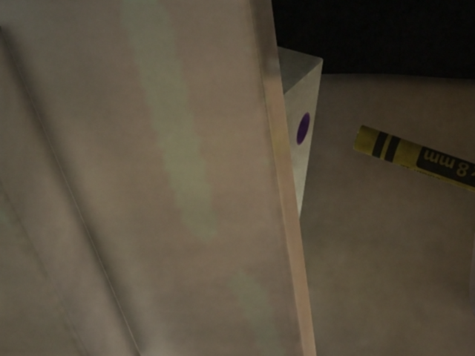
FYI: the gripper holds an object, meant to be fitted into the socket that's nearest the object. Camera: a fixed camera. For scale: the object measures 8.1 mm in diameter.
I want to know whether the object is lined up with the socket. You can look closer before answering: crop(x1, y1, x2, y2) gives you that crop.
crop(240, 40, 470, 270)
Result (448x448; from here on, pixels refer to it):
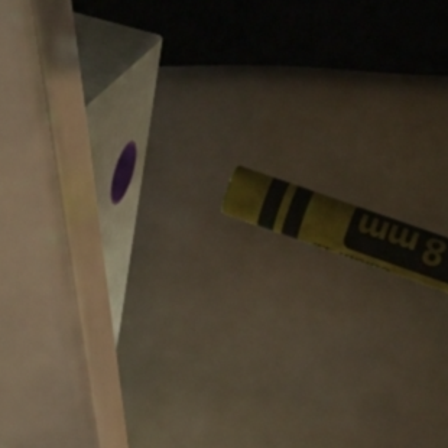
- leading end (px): (229, 188)
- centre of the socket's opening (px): (123, 172)
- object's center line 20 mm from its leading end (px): (349, 230)
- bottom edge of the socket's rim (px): (115, 202)
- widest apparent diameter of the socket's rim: 61 px
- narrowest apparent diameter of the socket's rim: 17 px
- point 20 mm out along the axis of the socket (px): (241, 207)
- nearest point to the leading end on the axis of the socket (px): (222, 201)
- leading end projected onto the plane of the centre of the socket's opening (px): (130, 160)

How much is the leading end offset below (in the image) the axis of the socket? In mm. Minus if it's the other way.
-2.3

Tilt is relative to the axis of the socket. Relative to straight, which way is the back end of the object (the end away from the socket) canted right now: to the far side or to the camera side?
Far side

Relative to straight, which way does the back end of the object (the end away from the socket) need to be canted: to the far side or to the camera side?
Camera side

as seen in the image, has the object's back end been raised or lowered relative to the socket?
it's been lowered.

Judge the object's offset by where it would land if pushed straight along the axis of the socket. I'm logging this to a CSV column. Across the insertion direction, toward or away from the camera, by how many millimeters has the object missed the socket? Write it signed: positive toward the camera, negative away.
-1.8

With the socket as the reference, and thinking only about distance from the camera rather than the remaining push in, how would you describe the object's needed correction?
Closer to the camera
